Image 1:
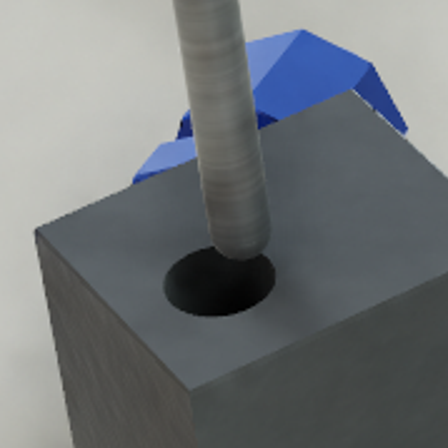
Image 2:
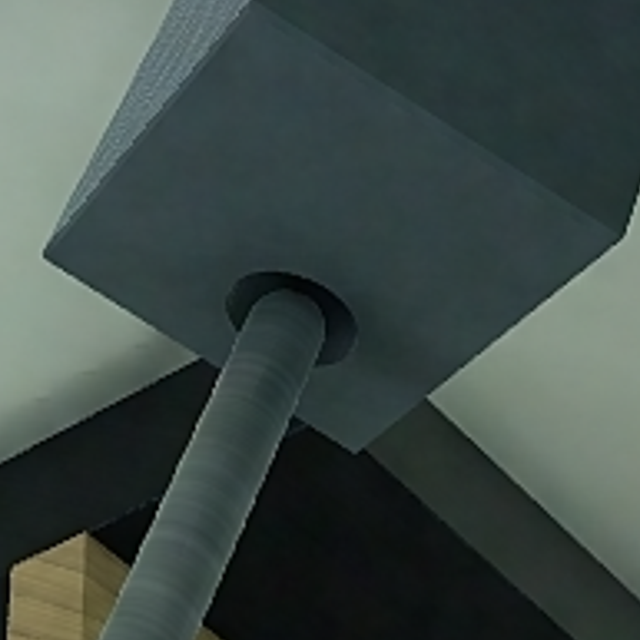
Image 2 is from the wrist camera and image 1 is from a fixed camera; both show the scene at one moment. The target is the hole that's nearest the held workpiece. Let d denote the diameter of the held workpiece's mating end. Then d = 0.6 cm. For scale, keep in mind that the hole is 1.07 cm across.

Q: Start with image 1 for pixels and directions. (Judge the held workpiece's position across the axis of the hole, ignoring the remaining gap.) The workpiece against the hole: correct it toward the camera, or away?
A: toward the camera

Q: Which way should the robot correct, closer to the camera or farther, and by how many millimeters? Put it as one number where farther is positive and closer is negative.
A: -2 mm

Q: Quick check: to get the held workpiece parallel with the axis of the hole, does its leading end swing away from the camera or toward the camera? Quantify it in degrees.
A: 0.3° away
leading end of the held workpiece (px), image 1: (244, 253)
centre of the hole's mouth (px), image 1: (219, 280)
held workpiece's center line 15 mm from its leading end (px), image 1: (225, 127)
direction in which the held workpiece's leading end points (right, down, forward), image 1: [0.12, 0.75, 0.65]
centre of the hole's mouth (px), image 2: (291, 319)
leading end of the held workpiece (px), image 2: (297, 301)
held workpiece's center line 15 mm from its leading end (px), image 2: (232, 446)
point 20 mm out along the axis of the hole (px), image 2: (206, 514)
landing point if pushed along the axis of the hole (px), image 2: (301, 292)
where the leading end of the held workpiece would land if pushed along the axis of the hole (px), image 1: (245, 261)
